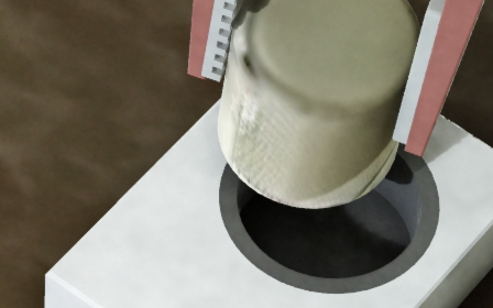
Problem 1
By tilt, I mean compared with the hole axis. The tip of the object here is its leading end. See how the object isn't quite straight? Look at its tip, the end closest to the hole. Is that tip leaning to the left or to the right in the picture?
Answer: Left

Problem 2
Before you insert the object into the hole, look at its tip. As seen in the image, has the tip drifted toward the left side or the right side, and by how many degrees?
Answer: The left side, 2.0 degrees

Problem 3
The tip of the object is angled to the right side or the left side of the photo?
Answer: It is angled to the left side.

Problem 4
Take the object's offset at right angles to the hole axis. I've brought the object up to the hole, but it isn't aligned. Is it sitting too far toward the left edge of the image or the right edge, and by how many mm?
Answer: The left edge, 6.6 mm

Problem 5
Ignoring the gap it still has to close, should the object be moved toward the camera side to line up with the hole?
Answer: Yes

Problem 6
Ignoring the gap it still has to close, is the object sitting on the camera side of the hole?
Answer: No

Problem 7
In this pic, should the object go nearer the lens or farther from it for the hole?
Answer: Nearer

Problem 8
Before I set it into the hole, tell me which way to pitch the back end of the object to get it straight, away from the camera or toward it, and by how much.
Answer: Away from the camera by 2.7°

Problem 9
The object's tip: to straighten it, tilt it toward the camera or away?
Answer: Toward, by 2.7°.

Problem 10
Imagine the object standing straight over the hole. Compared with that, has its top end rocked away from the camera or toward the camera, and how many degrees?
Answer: Toward the camera, 2.7 degrees.
